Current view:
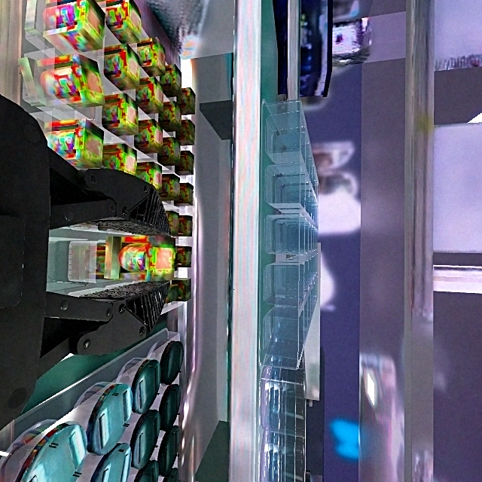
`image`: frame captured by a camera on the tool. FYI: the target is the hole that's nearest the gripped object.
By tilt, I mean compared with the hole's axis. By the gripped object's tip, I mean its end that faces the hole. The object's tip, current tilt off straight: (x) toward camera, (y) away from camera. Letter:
y
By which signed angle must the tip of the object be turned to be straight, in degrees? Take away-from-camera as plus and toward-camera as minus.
-20.9°
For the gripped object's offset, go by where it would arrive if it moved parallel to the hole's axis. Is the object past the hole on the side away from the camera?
Yes
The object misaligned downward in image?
No
